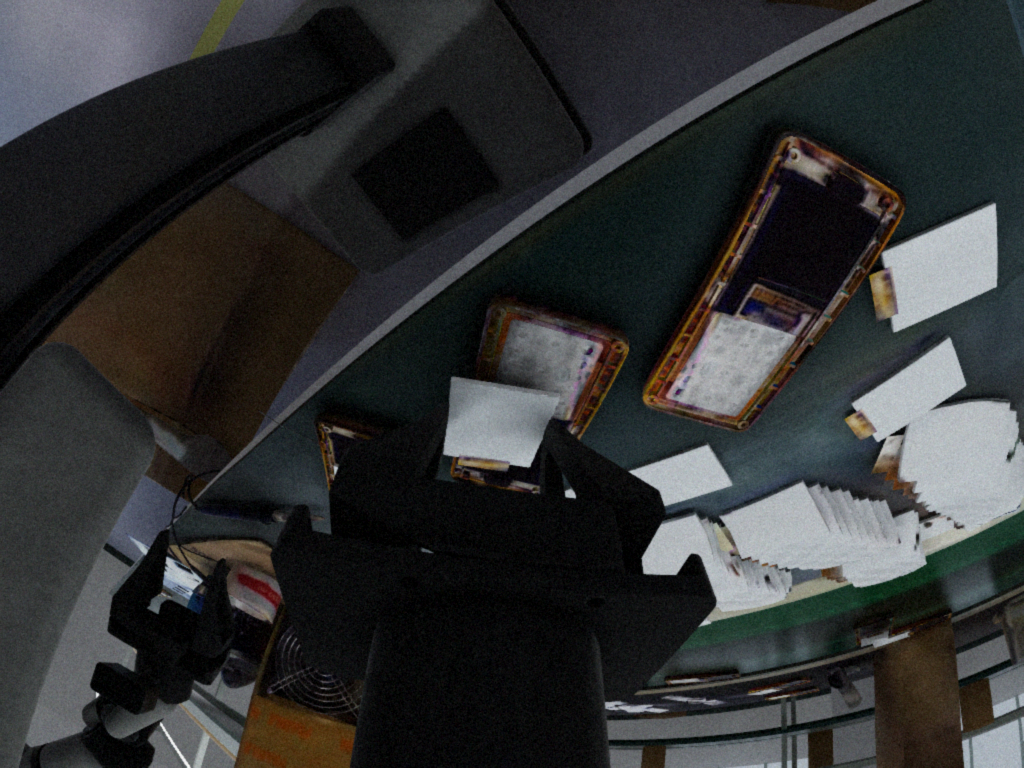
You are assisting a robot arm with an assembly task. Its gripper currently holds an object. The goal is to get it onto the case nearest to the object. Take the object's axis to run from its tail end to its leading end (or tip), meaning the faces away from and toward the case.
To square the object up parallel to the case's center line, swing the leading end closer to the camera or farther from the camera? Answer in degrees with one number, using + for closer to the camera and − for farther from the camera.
-7

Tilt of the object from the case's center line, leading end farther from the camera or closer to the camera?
closer

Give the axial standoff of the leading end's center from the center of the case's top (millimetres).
9.3

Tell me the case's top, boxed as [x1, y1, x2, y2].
[447, 296, 636, 503]

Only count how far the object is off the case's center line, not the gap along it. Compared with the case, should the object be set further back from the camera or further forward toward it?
Further back

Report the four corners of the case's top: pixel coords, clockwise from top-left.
[485, 296], [636, 338], [546, 503], [447, 479]

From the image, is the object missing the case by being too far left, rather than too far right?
Yes

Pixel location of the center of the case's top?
[523, 423]

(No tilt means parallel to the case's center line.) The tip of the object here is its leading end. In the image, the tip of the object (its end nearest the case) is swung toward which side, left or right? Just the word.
left

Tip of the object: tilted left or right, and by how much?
Left by 5°

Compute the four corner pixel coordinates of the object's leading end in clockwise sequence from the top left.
[451, 375], [560, 392], [529, 463], [443, 450]

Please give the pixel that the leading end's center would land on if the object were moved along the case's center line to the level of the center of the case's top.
[499, 408]

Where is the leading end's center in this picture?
[495, 425]

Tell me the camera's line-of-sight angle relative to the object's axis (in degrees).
58

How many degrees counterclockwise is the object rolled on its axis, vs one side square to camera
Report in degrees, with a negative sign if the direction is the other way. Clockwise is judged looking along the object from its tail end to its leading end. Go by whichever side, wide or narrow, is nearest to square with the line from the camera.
-5

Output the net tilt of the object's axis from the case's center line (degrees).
8
